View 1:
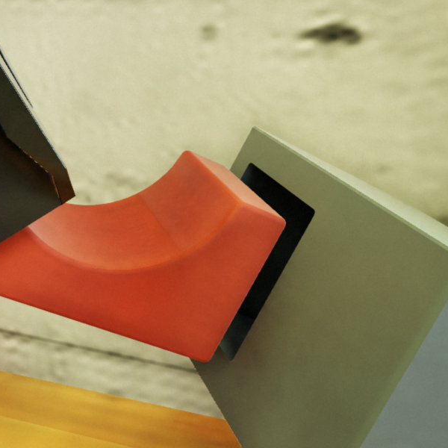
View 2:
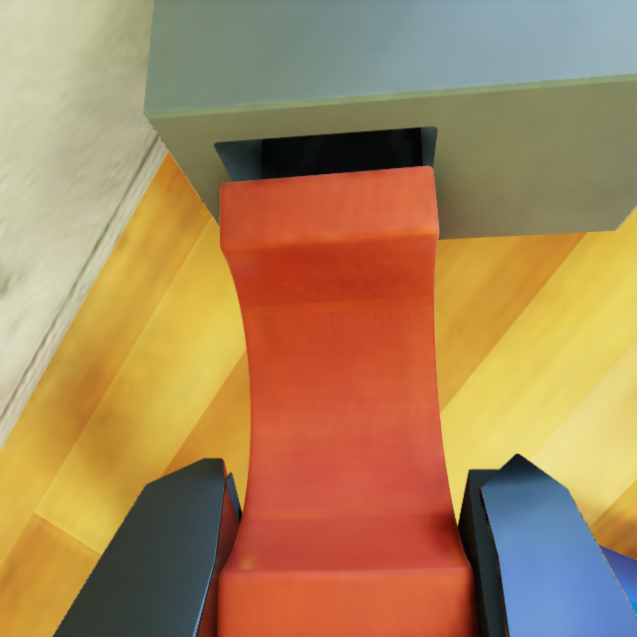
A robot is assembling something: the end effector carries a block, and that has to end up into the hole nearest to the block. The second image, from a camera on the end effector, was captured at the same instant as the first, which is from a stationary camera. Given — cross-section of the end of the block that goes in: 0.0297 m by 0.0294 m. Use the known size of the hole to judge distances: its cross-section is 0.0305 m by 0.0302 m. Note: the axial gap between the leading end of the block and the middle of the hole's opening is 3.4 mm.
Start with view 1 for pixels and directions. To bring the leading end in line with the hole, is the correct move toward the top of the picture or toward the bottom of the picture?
up
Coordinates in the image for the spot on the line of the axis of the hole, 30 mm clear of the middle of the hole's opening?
(102, 193)
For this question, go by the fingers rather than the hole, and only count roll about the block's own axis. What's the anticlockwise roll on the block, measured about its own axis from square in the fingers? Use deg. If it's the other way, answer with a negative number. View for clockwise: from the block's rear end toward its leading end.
1
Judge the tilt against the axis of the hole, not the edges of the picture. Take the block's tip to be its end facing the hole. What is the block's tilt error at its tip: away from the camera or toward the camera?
The tip is off by 2° away from the camera.
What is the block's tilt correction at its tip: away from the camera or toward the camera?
The tip needs 2° toward the camera.
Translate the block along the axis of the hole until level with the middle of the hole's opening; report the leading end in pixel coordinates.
(233, 265)
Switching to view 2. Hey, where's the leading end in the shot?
(332, 216)
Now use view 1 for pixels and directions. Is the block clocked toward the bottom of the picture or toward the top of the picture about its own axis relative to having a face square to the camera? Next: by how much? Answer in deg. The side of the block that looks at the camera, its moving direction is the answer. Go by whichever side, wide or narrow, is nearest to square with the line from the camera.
down, 15°
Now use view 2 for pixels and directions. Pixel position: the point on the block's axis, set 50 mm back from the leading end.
(347, 547)
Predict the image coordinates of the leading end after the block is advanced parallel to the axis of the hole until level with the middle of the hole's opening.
(332, 197)
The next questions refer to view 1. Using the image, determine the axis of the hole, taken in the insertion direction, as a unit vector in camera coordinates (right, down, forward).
[0.85, 0.40, 0.34]
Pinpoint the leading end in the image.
(218, 258)
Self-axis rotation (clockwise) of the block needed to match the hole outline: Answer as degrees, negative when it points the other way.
-1
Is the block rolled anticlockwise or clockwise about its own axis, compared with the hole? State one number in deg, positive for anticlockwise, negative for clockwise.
-1
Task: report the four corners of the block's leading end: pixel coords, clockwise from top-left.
(227, 166), (289, 222), (209, 365), (161, 288)
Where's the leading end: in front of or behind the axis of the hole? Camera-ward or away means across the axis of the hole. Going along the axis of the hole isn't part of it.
behind
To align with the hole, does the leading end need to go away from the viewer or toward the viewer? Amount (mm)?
toward, 1 mm
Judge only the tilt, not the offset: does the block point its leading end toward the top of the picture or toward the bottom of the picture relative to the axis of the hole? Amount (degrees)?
up, 1°
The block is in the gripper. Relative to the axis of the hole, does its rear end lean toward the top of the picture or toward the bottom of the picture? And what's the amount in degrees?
down, 1°
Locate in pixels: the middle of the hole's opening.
(241, 254)
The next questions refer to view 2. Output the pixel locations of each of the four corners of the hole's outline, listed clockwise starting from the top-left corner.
(211, 142), (438, 126), (426, 225), (260, 233)
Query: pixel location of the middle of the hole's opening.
(333, 189)
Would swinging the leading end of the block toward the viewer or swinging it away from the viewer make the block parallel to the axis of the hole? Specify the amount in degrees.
away, 1°
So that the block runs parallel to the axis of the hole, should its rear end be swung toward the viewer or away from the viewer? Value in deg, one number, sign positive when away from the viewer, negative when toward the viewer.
-1
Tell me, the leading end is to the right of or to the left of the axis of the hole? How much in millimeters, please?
0 mm
